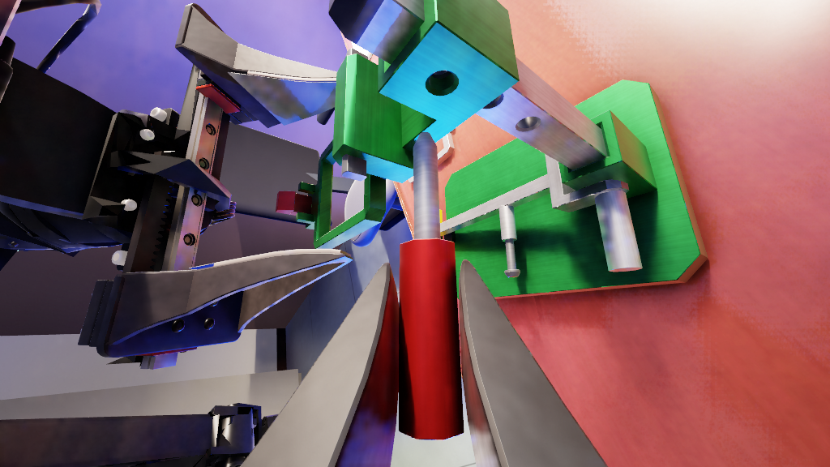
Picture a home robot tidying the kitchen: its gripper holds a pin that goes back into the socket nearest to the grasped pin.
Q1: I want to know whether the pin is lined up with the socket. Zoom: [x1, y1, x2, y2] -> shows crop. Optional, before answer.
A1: [300, 0, 570, 270]
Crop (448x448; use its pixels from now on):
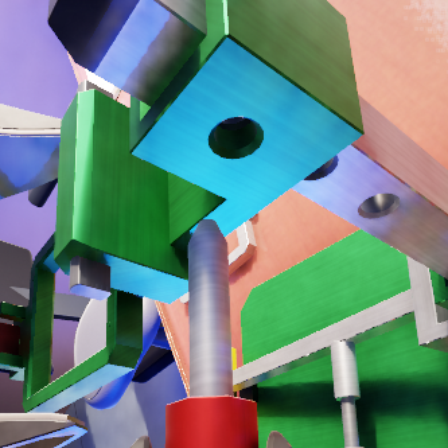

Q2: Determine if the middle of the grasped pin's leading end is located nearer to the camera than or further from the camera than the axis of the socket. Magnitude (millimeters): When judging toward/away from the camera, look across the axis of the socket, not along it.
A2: 2.5 mm further

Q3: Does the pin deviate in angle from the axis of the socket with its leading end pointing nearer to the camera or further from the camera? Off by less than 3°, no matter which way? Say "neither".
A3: neither

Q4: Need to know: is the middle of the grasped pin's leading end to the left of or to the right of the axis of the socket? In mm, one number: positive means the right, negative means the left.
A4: -5.1

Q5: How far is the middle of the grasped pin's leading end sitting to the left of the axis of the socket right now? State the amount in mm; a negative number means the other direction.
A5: 5.1

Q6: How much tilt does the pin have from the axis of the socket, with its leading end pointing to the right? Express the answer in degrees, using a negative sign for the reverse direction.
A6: 1.4
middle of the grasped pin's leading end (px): [207, 222]
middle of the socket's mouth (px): [235, 138]
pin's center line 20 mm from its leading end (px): [210, 345]
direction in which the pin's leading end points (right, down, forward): [-0.01, -0.96, 0.29]
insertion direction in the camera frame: [-0.04, -0.96, 0.28]
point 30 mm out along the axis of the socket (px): [249, 317]
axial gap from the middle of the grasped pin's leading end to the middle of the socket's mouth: 12.8 mm
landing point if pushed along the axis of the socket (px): [203, 153]
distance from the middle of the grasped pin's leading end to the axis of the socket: 5.7 mm
